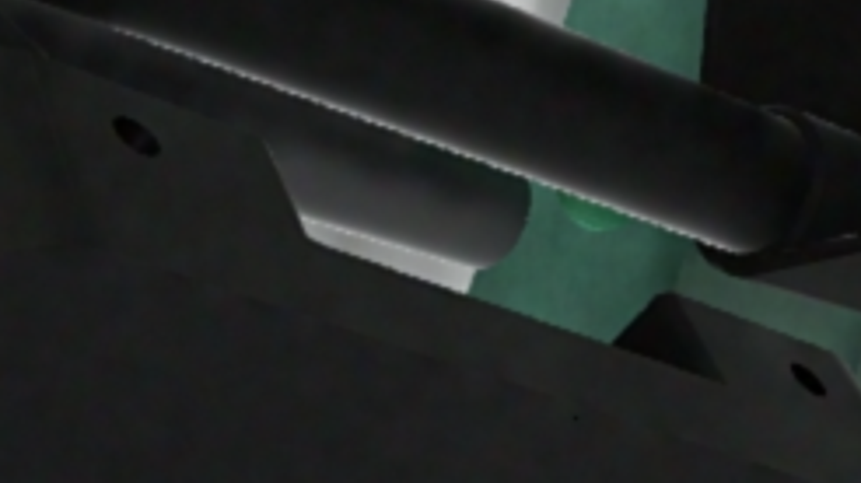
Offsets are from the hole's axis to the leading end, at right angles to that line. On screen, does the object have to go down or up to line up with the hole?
Up
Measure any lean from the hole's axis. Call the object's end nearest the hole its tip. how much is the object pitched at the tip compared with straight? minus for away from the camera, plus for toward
-3°
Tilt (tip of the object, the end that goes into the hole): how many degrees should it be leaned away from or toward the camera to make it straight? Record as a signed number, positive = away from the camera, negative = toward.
-3°
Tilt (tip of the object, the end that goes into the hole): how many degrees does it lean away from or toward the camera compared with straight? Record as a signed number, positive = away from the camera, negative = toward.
3°
